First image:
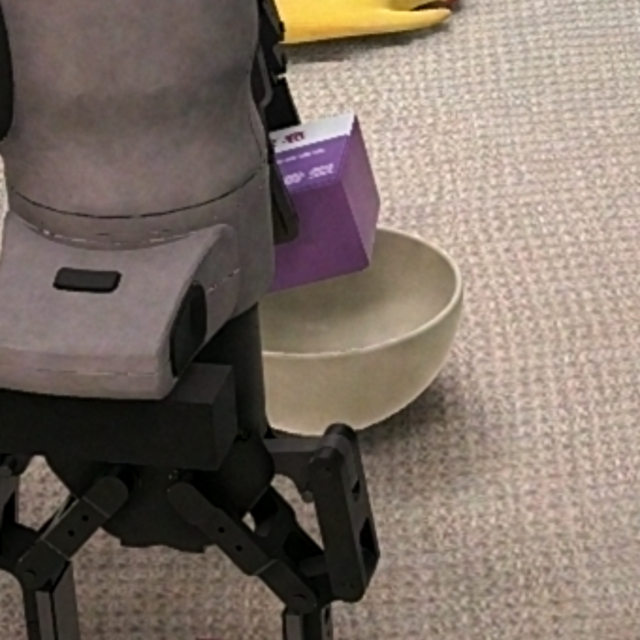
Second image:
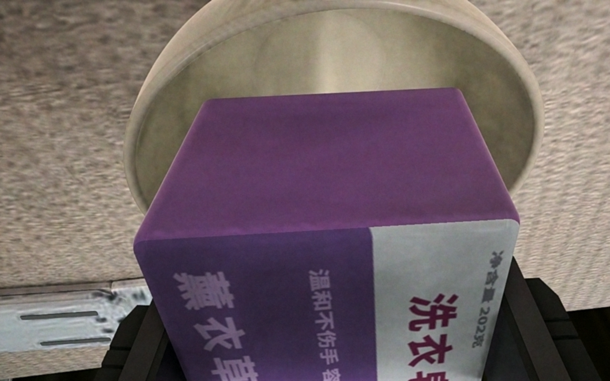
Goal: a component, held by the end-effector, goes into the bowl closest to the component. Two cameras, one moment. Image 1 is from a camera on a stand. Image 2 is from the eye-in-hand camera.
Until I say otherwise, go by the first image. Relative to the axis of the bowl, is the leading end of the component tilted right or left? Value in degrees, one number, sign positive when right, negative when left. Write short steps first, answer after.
Leading end at x=296, y=256
10 mm back along its center line: x=288, y=235
If it were straight, that would be at x=294, y=234
The difference has a component of 5.8 px left
At about 2.43 px/mm, that's 5.8 / 2.43 = 2.4 mm
Its tail end leans asin(2.4 / 10) = 14° that way, so its leading end points right
So: 14
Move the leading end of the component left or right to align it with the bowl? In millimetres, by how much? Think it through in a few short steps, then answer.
Leading end at x=296, y=256, bowl at x=318, y=285
Gap along the axis ≈ 14.6 mm
Pushed straight in, it lands at x=298, y=287
Its miss has a component of 19.8 px left
Scale that way ≈ 2.4 px/mm
Offset = 19.8 / 2.4 = 8.2 mm
So: right, 8.2 mm
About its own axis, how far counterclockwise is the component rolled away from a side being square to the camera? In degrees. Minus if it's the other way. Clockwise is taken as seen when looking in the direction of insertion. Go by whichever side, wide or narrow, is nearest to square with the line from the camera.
-12
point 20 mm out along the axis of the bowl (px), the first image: x=315, y=242
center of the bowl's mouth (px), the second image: x=335, y=183
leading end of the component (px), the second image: x=337, y=206
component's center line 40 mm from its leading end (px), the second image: x=355, y=330
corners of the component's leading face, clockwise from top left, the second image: x=201, y=97, x=461, y=73, x=435, y=286, x=247, y=302
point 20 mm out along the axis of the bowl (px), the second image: x=343, y=239
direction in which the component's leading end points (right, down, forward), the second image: [-0.04, -0.61, 0.79]
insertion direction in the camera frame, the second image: [-0.07, -0.78, 0.62]
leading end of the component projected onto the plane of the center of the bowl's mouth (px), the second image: x=331, y=166
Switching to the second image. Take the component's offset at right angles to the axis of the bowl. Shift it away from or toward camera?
Away
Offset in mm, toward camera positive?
8.2 mm
